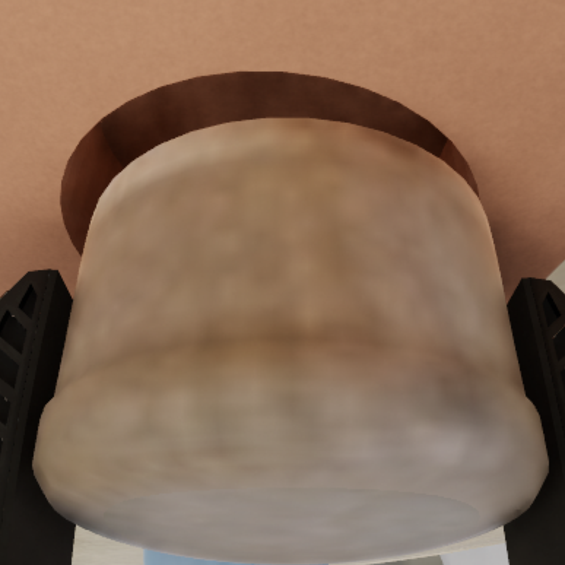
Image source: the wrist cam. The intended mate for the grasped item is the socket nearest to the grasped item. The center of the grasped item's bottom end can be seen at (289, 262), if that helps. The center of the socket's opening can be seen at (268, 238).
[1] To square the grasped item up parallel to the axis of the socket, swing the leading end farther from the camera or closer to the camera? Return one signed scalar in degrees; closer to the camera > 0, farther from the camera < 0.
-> +1

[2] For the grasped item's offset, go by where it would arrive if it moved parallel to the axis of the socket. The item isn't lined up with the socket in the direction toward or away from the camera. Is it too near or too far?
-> Too far

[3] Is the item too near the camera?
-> No

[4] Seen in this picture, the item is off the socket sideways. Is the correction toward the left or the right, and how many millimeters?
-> Toward the left, 3.4 mm

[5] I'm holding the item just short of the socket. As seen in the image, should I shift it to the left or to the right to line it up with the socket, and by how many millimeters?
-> To the left, 3.4 mm
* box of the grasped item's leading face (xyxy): [92, 113, 487, 354]
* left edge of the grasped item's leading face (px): (95, 255)
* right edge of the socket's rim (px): (474, 241)
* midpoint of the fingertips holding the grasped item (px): (289, 291)
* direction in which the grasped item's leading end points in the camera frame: [-0.04, -0.70, 0.72]
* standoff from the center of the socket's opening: 2.1 mm
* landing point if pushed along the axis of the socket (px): (289, 252)
